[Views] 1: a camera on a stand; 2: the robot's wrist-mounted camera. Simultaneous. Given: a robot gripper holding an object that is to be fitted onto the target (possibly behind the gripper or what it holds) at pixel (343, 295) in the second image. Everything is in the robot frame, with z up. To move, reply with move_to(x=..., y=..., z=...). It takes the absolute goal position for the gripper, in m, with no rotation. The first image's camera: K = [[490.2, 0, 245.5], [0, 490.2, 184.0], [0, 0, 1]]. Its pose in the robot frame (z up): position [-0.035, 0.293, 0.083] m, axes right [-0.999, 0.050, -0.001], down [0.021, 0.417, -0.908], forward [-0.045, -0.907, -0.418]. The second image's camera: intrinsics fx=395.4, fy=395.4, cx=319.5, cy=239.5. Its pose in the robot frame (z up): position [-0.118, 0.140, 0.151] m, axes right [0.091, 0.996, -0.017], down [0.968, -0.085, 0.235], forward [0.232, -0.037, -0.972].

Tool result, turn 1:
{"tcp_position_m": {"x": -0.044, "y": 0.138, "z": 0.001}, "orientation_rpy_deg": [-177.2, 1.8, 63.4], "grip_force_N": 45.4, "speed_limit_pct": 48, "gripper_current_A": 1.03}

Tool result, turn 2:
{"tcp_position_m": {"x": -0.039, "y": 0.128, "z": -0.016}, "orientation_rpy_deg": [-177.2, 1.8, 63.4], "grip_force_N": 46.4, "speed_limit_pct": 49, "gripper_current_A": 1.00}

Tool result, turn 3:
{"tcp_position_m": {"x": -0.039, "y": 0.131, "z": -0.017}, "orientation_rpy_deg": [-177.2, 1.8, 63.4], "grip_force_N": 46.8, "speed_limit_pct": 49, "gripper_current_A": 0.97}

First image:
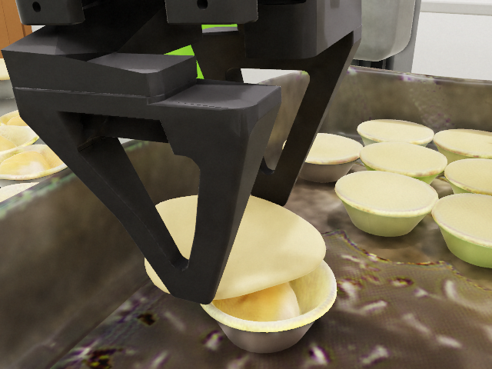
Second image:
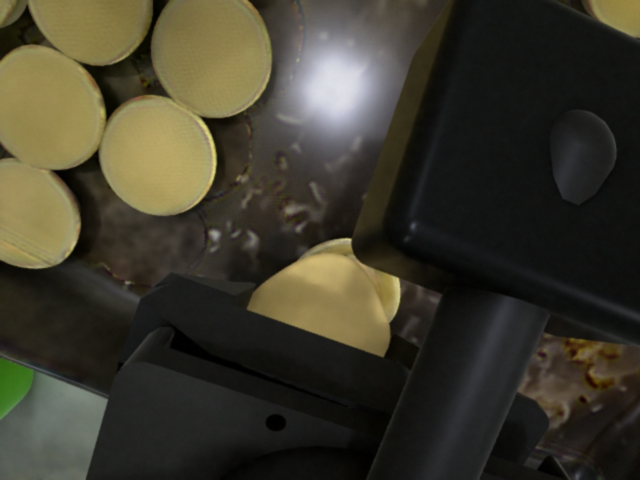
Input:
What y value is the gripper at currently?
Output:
0.131
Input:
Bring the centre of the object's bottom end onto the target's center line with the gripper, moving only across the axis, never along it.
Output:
move_to(x=-0.050, y=0.143, z=-0.017)
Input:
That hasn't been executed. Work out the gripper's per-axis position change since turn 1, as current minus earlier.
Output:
{"x": 0.005, "y": -0.007, "z": -0.018}
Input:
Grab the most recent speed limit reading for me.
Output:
49%
